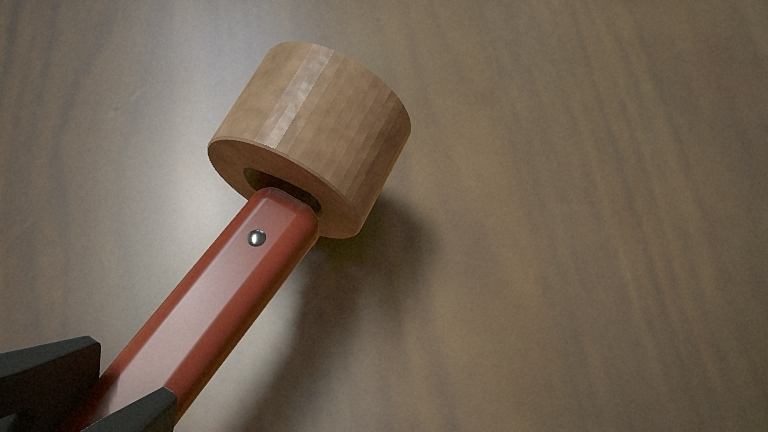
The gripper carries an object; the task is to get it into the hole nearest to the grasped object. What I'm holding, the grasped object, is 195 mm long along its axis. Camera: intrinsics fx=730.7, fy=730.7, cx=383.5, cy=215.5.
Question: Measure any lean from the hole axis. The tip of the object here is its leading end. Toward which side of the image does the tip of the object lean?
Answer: Right

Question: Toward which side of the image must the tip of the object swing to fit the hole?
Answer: Left

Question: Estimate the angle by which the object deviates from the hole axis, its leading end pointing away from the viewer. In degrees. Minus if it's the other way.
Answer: 2

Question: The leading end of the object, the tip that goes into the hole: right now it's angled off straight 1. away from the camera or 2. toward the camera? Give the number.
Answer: 1
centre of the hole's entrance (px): (282, 192)
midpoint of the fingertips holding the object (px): (131, 386)
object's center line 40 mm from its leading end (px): (183, 345)
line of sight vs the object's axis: 68 degrees
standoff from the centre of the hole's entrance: 1.3 mm
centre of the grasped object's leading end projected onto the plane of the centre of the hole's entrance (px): (299, 198)
